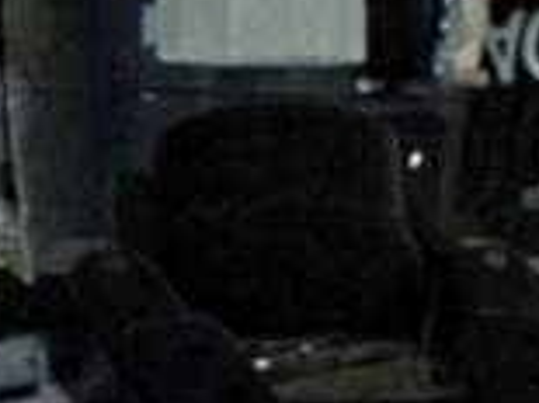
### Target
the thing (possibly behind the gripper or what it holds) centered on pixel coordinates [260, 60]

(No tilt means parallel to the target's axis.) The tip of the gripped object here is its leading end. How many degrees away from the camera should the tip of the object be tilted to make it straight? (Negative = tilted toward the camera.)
-24°
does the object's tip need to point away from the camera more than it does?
no
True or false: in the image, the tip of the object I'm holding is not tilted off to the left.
False
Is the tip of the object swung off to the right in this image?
No.
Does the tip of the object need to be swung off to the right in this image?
Yes.
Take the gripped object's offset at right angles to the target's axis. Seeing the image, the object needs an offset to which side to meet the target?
The left
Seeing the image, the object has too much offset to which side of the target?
The right
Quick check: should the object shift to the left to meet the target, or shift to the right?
It should shift to the left.
